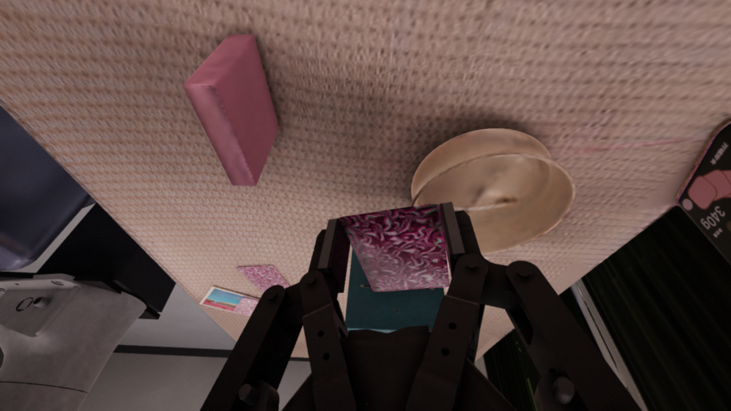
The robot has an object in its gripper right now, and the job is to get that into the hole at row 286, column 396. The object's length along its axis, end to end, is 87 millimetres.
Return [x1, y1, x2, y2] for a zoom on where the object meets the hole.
[310, 160, 530, 380]
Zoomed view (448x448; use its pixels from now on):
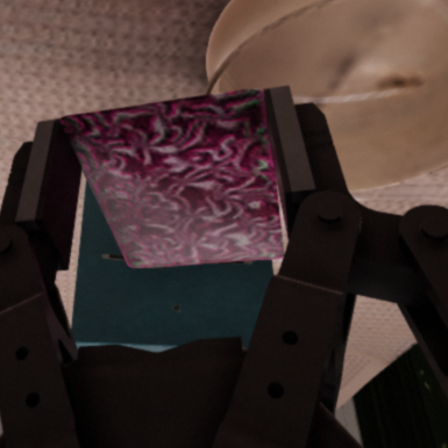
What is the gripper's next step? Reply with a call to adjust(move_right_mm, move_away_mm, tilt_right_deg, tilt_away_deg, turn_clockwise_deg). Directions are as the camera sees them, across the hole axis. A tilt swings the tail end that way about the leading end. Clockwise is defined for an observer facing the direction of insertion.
adjust(-11.4, 19.4, 11, -3, 0)
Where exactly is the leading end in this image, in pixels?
x=204, y=263
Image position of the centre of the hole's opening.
x=176, y=257
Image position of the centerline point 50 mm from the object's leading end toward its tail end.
x=181, y=183
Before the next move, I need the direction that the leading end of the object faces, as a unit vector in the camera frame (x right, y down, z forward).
[0.25, 0.69, 0.68]
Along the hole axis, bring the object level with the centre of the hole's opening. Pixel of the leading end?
x=199, y=304
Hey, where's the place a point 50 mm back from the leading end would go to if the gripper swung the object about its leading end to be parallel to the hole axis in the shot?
x=213, y=192
